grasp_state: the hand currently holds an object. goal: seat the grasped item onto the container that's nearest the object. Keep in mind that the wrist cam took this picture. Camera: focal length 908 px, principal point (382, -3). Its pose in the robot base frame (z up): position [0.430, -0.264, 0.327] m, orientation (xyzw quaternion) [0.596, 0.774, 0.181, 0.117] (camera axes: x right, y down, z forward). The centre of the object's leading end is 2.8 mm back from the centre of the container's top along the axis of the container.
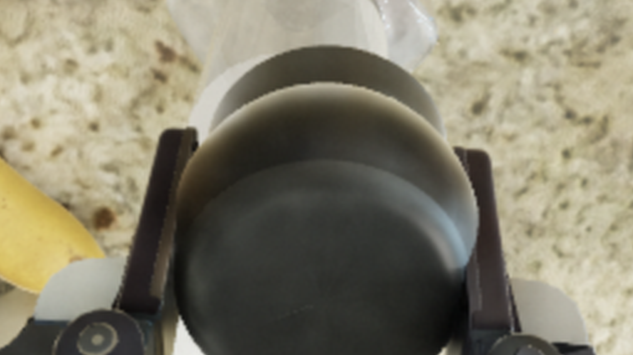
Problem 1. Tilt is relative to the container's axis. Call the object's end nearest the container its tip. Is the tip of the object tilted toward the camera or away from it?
away
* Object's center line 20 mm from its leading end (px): (325, 212)
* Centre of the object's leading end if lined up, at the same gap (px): (290, 151)
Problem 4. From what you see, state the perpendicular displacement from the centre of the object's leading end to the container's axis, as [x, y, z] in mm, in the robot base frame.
[1.4, -7.2, 0.0]
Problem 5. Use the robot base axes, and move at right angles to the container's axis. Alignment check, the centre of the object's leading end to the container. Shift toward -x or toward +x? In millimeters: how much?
+x, 1 mm
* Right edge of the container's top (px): (396, 149)
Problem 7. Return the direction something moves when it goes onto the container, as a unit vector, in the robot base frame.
[0.00, 0.00, -1.00]
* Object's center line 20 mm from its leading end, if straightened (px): (325, 217)
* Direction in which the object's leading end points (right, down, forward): [-0.04, -0.37, 0.93]
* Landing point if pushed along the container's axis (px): (328, 145)
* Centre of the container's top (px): (291, 143)
